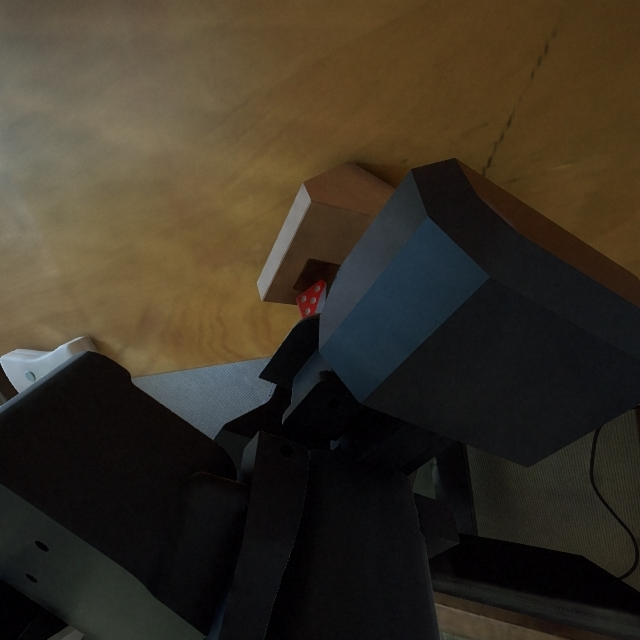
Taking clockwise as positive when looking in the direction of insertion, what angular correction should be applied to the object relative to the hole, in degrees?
-26°
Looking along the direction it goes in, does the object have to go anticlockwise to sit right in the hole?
Yes
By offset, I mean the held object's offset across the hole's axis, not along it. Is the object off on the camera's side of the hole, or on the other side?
the other side
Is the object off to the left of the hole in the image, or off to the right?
It's off to the left.
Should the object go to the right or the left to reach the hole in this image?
The right
